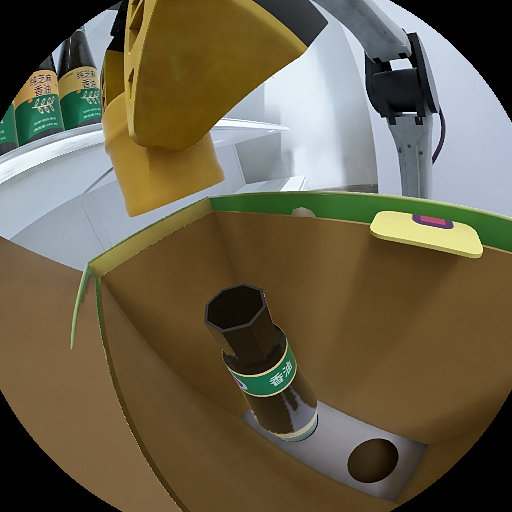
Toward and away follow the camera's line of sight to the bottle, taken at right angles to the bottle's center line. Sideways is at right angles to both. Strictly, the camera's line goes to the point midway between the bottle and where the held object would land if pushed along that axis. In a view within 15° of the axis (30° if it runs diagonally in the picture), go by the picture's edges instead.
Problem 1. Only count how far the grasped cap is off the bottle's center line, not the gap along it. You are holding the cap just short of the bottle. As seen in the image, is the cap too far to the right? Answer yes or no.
No

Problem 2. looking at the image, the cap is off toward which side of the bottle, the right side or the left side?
the left side

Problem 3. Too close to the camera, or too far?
Too far.

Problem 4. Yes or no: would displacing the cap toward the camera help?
Yes
